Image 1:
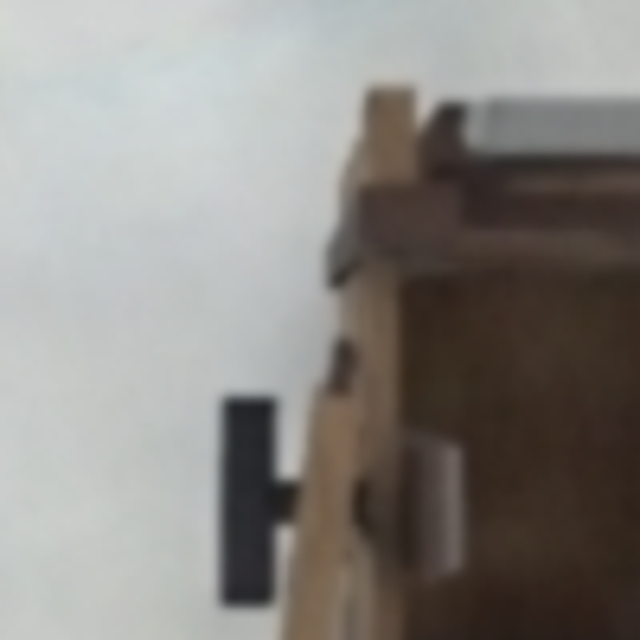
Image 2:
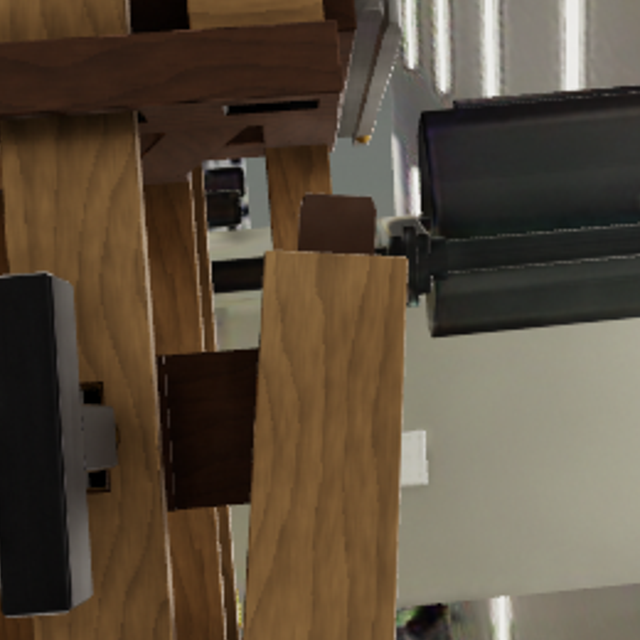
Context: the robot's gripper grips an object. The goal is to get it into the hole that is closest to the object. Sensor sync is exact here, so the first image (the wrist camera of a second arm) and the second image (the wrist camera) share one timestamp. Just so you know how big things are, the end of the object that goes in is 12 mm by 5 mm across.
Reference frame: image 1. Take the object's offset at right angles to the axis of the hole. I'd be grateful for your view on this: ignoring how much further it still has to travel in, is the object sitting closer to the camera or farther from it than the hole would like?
closer

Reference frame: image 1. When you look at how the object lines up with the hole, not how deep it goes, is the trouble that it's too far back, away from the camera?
No

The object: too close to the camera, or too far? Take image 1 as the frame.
Too close

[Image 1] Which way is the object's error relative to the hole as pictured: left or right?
Left

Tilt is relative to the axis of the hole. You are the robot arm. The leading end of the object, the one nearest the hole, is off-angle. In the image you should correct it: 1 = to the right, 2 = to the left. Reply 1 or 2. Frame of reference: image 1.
2

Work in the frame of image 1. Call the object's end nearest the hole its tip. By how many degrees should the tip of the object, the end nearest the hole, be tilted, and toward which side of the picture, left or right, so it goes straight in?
8.3° to the left

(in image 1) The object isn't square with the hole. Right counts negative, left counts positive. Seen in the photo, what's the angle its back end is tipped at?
8.3°

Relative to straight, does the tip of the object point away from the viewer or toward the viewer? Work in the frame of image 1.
toward

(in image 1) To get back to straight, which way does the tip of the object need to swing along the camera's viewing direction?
Away from the camera
